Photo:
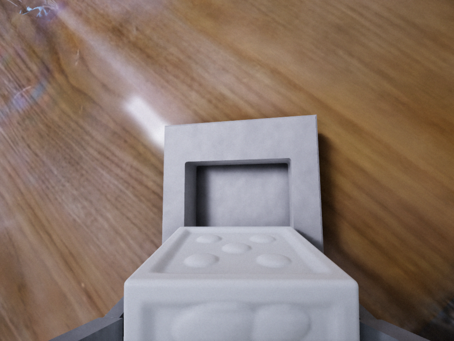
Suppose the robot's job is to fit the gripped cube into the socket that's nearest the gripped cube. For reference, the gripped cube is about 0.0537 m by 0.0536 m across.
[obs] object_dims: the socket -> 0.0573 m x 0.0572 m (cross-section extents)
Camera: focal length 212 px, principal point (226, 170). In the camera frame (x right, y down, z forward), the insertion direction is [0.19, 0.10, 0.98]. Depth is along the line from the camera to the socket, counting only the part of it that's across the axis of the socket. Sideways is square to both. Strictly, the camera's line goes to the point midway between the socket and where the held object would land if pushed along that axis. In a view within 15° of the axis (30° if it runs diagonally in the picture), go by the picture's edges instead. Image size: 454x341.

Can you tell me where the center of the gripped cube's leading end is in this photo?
(235, 283)

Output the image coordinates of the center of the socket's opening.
(236, 214)

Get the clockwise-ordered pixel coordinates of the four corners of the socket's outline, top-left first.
(184, 161), (291, 157), (295, 276), (183, 268)

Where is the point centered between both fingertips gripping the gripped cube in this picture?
(236, 310)

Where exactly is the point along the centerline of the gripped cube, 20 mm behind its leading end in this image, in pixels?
(236, 310)

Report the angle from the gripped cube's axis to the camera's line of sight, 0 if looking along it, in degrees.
26

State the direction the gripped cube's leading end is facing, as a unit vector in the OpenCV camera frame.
[0.02, 0.03, 1.00]

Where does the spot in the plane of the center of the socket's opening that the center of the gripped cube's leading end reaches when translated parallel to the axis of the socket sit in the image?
(237, 277)

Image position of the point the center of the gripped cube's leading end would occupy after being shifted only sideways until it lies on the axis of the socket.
(233, 216)

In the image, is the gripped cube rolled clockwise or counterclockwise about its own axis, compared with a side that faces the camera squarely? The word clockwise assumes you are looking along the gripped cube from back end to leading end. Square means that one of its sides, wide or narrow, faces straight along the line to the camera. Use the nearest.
Clockwise

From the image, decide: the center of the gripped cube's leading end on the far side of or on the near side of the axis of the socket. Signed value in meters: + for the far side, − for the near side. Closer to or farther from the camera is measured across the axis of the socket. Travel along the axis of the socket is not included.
0.0261
